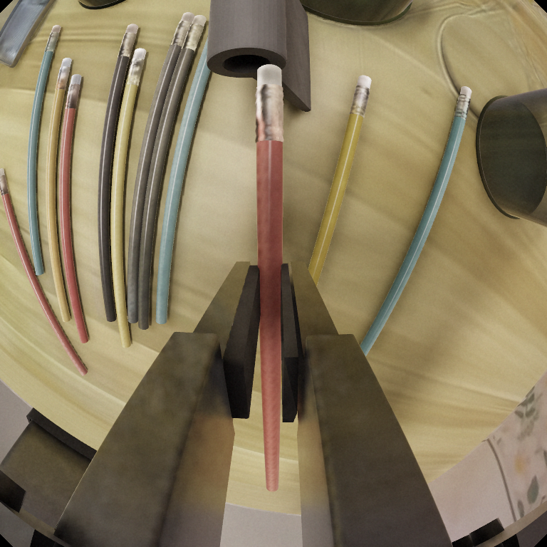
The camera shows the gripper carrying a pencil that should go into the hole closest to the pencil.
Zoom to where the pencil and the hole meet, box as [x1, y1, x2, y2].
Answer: [190, 0, 370, 180]
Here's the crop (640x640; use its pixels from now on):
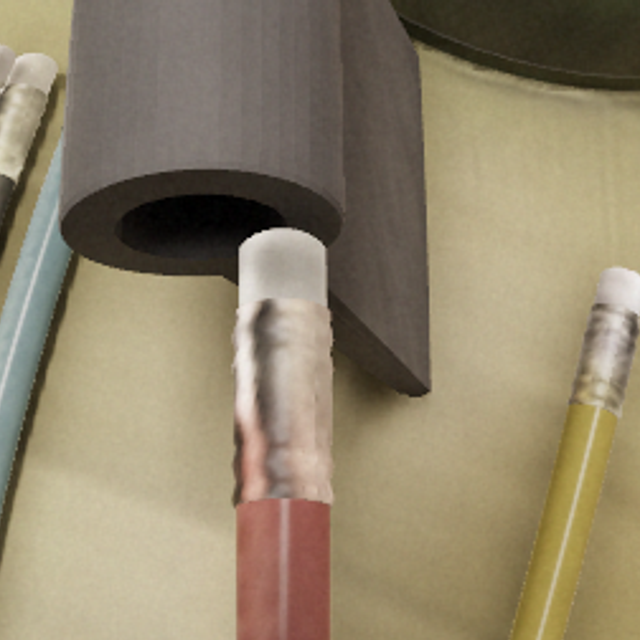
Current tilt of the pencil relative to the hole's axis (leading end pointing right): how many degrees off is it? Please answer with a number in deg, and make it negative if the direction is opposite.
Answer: 0
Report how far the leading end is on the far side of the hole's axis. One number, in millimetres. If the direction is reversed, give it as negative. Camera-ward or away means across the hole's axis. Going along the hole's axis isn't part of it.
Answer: 0.2
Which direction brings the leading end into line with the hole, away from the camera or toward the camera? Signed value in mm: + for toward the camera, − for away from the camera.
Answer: 0.2
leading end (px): [282, 242]
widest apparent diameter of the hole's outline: 172 px
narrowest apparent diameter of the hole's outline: 65 px
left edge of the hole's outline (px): [114, 233]
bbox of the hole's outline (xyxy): [115, 194, 287, 259]
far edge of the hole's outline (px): [204, 259]
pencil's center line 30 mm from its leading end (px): [283, 598]
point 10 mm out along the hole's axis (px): [200, 339]
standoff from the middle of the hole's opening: 1.2 mm
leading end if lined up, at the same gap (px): [201, 242]
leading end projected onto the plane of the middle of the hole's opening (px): [282, 229]
